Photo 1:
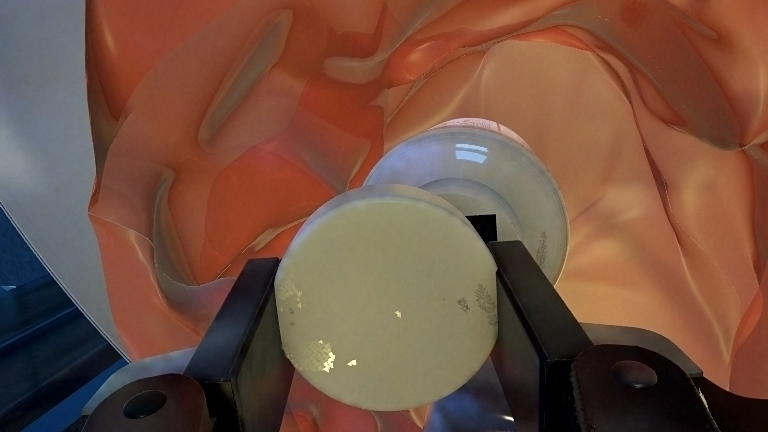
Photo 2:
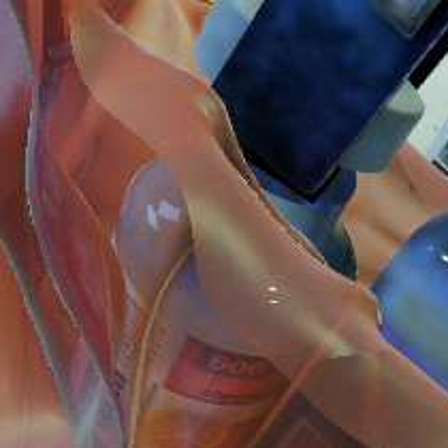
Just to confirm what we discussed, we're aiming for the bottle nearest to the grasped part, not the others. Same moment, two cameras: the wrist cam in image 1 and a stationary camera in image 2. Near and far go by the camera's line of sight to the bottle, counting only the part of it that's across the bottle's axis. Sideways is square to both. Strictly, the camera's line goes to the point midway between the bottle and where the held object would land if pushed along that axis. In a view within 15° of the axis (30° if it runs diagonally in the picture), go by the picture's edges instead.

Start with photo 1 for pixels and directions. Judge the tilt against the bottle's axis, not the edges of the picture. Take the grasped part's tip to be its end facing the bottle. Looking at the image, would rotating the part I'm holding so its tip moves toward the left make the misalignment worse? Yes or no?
Yes
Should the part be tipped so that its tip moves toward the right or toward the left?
Its tip should move toward the right.
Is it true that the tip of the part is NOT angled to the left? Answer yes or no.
no
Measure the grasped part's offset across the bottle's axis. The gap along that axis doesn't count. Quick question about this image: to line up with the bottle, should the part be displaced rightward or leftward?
It should be displaced rightward.
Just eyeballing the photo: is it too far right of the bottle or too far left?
It's too far left.
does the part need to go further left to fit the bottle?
no
